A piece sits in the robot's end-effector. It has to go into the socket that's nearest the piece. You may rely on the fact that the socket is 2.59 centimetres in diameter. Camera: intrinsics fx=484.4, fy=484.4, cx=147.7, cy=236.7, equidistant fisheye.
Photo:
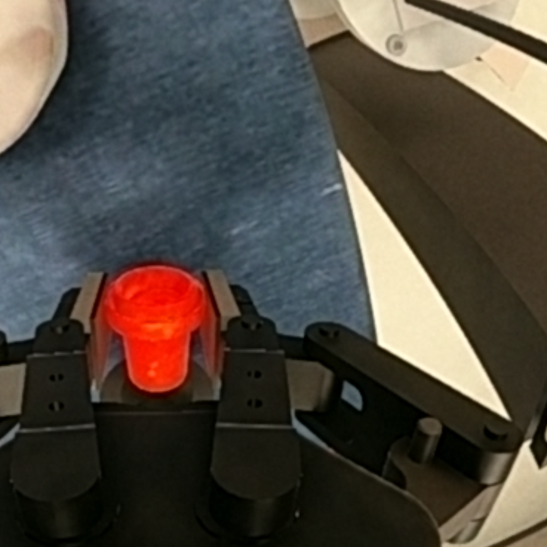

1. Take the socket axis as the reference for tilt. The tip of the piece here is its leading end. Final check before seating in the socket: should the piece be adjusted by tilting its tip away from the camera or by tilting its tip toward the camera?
It should be adjusted by tilting its tip 11° away from the camera.
